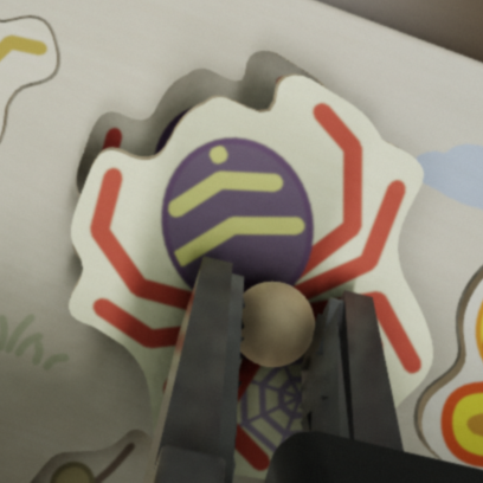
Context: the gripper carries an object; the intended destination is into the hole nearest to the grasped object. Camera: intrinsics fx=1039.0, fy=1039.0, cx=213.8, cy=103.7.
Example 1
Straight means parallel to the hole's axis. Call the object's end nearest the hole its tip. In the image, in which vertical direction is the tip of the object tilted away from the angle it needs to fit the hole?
Up

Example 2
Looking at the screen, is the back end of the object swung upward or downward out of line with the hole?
downward

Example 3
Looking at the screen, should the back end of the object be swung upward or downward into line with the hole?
upward

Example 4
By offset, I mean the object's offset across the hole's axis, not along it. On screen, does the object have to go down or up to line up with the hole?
Up

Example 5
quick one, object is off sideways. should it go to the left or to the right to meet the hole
to the left
